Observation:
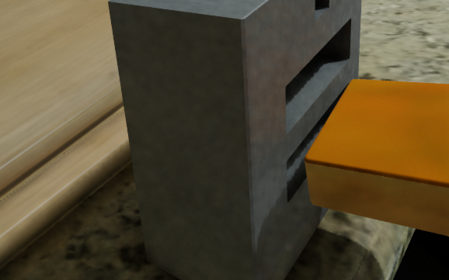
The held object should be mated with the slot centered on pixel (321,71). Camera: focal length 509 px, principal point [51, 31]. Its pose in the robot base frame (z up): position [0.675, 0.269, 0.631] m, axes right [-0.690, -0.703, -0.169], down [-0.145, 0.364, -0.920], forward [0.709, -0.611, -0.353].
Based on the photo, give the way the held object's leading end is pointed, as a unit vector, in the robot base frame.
[0.99, 0.07, -0.13]
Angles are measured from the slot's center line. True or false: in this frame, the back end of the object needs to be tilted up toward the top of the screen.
False
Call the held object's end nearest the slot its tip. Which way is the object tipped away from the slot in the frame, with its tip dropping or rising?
dropping
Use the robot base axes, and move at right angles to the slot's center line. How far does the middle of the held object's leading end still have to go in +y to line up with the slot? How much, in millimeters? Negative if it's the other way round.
-13
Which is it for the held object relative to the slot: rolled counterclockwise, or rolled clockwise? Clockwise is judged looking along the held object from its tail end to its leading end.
clockwise
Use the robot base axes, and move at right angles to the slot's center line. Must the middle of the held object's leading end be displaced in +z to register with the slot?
yes
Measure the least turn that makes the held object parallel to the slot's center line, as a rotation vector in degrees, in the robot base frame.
[0, -8, -4]
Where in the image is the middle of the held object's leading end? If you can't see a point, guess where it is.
[331, 135]
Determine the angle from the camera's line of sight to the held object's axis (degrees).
74°
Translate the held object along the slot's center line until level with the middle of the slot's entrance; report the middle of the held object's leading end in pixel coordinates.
[308, 129]
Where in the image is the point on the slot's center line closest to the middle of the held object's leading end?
[344, 76]
